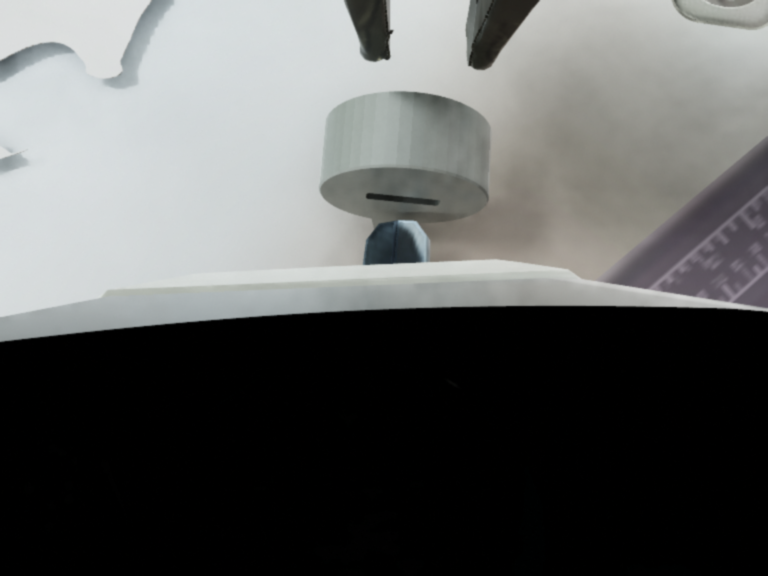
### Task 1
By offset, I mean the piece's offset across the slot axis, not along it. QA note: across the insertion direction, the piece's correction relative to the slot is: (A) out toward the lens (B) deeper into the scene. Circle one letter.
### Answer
A
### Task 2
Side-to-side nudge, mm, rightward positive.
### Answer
0.7 mm
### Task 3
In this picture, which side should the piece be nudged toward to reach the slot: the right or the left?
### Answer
It should be nudged toward the right.
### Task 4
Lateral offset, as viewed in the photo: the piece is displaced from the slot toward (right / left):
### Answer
Left
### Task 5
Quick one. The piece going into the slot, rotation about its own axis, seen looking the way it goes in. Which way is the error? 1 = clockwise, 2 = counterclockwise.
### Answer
2
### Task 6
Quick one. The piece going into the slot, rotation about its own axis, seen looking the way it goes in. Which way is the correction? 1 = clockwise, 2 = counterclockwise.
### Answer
1
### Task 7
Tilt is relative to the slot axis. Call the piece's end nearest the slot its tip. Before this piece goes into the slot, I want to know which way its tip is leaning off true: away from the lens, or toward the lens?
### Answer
Away from the lens
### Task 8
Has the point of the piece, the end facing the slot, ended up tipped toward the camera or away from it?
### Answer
Away from it
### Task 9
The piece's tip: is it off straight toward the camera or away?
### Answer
Away, by 8°.
